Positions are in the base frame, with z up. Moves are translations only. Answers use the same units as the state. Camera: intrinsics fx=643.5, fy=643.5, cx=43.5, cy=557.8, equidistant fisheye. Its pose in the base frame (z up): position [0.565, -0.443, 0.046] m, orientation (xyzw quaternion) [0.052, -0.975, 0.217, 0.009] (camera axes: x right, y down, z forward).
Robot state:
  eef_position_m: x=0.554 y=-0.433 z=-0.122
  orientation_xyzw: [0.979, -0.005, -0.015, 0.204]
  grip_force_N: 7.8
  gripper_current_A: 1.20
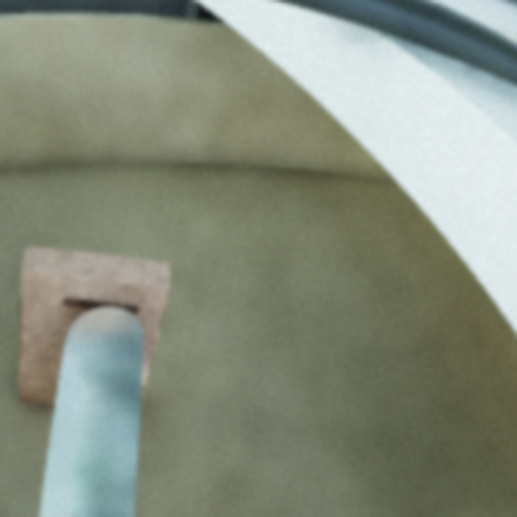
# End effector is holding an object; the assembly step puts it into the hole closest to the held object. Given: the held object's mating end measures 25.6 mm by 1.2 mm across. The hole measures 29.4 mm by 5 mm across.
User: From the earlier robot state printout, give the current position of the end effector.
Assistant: x=0.554 y=-0.433 z=-0.122
